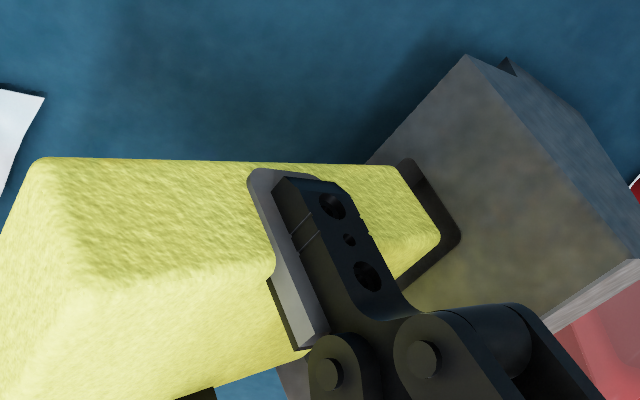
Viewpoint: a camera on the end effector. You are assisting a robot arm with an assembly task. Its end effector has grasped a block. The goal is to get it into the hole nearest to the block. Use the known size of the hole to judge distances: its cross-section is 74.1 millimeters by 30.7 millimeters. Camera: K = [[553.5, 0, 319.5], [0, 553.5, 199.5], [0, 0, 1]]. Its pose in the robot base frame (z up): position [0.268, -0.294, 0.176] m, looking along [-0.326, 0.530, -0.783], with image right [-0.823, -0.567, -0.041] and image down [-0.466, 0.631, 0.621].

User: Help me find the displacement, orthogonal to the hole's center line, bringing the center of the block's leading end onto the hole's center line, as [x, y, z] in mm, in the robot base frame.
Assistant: [-0.4, -0.5, 0.6]
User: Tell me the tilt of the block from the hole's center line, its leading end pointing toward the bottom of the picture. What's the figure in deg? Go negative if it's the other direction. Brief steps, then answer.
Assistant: Leading end at (345, 268)
50 mm back along its center line: (213, 293)
If it were straight, that would be at (206, 273)
The difference has a component of 20.2 px toward the bottom of the picture
At about 4.14 px/mm, that's 20.2 / 4.14 = 4.9 mm
Its rear end leans asin(4.9 / 50) = 6° that way, so its leading end points toward the top of the picture
=> -6
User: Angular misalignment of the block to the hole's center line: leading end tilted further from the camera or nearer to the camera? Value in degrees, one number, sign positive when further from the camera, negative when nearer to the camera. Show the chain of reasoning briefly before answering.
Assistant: Leading end at (345, 268)
50 mm back along its center line: (213, 293)
If it were straight, that would be at (206, 273)
The difference has a component of 5.7 px nearer to the camera
At about 2.27 px/mm, that's 5.7 / 2.27 = 2.5 mm
Its rear end leans asin(2.5 / 50) = 3° that way, so its leading end points further from the camera
=> 3
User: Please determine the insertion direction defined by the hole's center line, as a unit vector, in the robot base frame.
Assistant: [-0.84, 0.00, -0.54]
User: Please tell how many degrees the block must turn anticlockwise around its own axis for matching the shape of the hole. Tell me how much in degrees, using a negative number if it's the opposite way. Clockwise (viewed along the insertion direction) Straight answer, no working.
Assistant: 1
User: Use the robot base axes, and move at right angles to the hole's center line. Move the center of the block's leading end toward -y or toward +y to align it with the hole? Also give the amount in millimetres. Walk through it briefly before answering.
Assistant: Move toward the bottom of the picture ≈ 0.3 mm, along [-0.45, 0.54, 0.71]
Move further from the camera ≈ -0.8 mm, along [0.29, 0.84, -0.45]
y: 0.3 × 0.54 + -0.8 × 0.84 = -0.5 mm
=> -y, 0.5 mm
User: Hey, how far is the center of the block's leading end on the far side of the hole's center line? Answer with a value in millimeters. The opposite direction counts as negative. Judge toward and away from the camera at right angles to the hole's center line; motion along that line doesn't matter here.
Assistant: 0.8
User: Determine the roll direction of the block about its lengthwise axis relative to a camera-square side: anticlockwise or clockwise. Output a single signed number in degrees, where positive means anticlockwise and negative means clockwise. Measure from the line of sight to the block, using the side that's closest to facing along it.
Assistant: 25
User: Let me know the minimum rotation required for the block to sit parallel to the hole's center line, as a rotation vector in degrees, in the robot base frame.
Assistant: [0, 6, -1]
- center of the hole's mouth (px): (355, 268)
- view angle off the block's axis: 41°
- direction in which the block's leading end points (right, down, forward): [0.67, -0.03, 0.74]
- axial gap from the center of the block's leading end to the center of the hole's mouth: 3.9 mm
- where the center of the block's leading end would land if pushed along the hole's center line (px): (353, 268)
